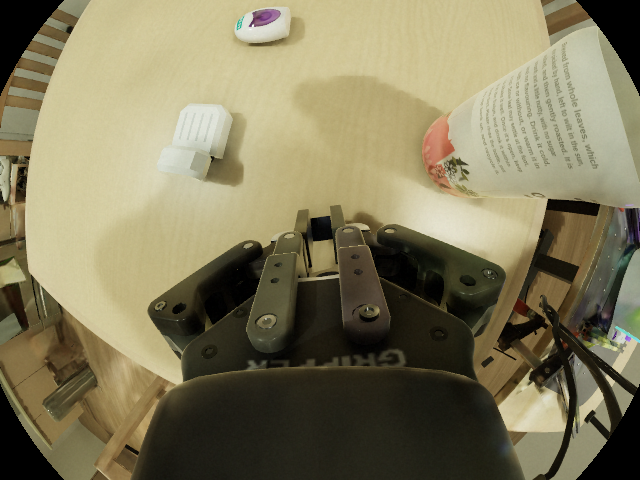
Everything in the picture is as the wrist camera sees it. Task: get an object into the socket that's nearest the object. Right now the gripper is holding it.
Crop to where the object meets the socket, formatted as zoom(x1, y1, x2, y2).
zoom(280, 200, 380, 300)
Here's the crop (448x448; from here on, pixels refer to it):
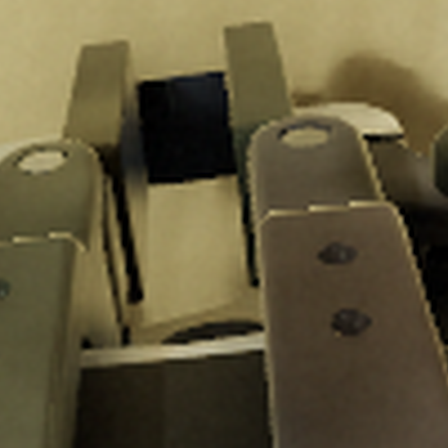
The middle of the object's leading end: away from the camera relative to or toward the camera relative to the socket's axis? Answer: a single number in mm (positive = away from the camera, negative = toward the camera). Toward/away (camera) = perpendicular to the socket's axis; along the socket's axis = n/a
7.2
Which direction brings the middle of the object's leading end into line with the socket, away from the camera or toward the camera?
Toward
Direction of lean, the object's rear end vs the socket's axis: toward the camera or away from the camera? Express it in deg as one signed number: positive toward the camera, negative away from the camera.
-6
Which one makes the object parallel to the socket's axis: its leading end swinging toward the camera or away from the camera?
Away
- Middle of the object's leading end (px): [197, 178]
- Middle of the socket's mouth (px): [217, 338]
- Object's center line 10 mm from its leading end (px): [188, 109]
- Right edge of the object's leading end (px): [251, 170]
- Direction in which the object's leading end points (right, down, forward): [0.14, 0.99, 0.05]
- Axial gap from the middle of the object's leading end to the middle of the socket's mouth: 22.0 mm
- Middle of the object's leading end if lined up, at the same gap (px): [196, 187]
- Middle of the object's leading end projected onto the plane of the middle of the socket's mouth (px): [218, 323]
